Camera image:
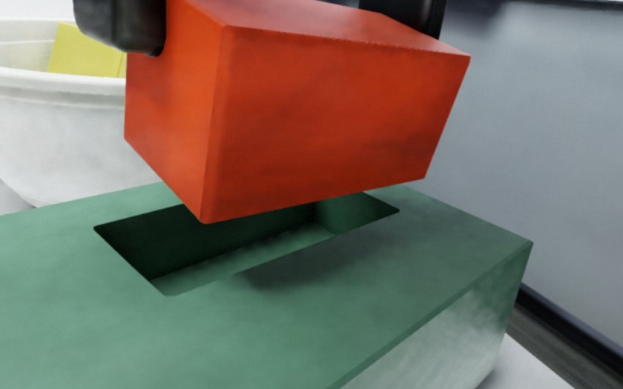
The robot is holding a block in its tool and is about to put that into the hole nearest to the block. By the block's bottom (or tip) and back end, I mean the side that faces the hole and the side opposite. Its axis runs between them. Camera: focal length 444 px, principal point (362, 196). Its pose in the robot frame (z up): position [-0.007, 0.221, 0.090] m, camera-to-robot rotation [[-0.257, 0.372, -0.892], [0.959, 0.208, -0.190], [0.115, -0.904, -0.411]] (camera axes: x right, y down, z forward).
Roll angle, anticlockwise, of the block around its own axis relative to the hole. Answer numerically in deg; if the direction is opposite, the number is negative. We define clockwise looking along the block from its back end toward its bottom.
-1

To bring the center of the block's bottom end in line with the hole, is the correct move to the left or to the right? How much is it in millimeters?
Left, 6.2 mm

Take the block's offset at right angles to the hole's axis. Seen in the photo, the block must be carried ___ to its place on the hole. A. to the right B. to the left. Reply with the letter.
B

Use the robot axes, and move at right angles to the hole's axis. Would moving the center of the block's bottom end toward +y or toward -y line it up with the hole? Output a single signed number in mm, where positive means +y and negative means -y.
-7.5

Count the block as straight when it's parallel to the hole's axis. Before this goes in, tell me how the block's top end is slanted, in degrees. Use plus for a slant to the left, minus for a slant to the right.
-10°

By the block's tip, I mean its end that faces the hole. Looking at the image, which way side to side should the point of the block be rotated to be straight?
Right

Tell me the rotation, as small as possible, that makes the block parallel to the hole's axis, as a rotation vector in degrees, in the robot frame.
[12, -2, 0]

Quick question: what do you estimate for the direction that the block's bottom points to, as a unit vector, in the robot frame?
[-0.04, -0.20, -0.98]

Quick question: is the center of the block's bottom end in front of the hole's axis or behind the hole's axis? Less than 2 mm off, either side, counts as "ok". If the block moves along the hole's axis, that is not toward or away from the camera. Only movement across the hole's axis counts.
In front

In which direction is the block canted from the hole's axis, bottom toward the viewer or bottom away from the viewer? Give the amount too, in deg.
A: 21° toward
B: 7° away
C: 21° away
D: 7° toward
B

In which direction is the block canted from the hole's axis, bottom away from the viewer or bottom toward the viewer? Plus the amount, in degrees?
Away, 7°
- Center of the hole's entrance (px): (264, 217)
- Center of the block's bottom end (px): (296, 163)
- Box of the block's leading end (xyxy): [125, 124, 422, 223]
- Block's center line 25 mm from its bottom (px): (327, 44)
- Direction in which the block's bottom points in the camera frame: [-0.30, 0.83, 0.48]
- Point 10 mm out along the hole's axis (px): (266, 177)
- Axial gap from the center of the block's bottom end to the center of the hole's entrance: 15.5 mm
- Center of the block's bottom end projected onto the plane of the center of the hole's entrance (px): (292, 228)
